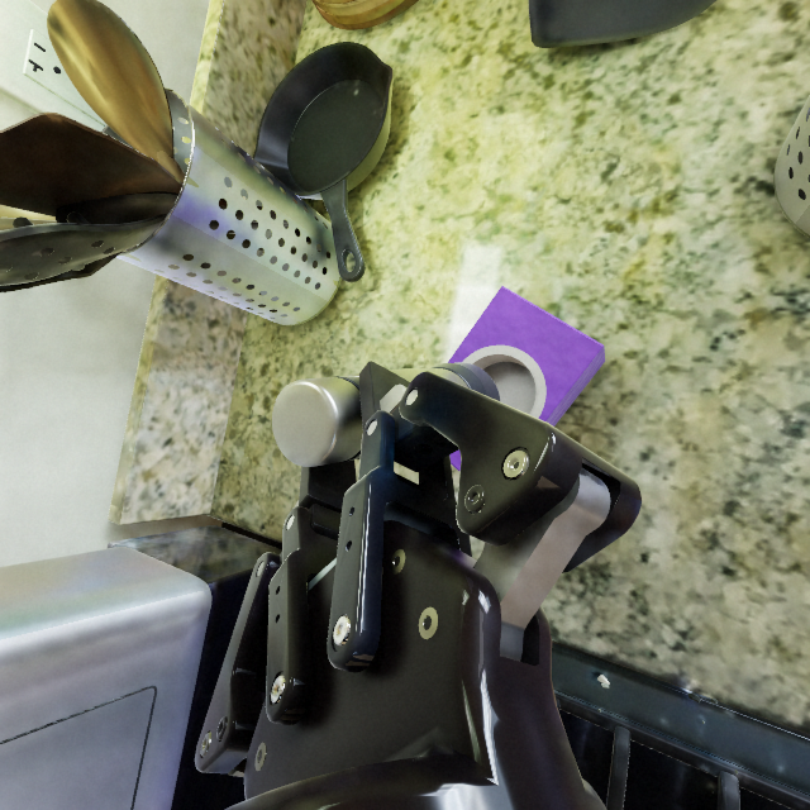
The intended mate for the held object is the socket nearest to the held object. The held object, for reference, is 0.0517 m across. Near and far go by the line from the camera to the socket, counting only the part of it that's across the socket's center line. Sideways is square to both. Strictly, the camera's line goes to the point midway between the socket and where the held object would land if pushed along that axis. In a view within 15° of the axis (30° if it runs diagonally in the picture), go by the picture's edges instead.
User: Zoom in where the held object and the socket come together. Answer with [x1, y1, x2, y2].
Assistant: [260, 190, 660, 590]
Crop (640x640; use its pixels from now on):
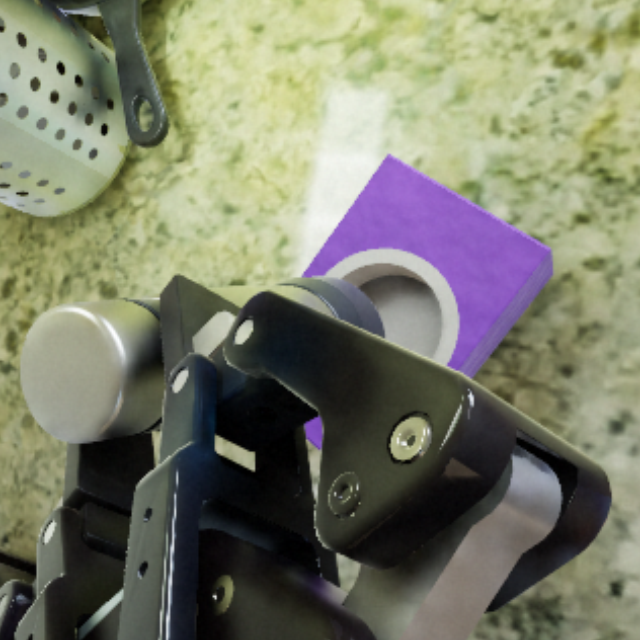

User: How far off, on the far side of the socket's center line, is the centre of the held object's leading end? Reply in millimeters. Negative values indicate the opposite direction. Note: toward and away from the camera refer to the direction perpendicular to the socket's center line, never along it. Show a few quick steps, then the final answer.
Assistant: Leading end at [322, 343], socket at [377, 325]
Gap along the axis ≈ 43.9 mm
Pushed straight in, it lands at [353, 354]
Its miss has a component of 9.0 px farther from the camera
Scale that way ≈ 2.2 px/mm
Offset = 9.0 / 2.2 = 4.1 mm
Answer: 4.1

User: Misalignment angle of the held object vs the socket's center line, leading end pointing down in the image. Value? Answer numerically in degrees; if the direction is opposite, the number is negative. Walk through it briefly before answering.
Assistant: Leading end at [322, 343]
50 mm back along its center line: [263, 350]
If it were straight, that would be at [274, 325]
The difference has a component of 27.6 px down in the image
At about 3.06 px/mm, that's 27.6 / 3.06 = 9.0 mm
Its back end leans asin(9.0 / 50) = 10° that way, so its leading end points up in the image
Answer: -10

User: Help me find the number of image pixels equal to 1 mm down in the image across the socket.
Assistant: 2.3

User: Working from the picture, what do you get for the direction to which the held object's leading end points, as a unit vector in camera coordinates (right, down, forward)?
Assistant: [0.50, -0.05, 0.86]
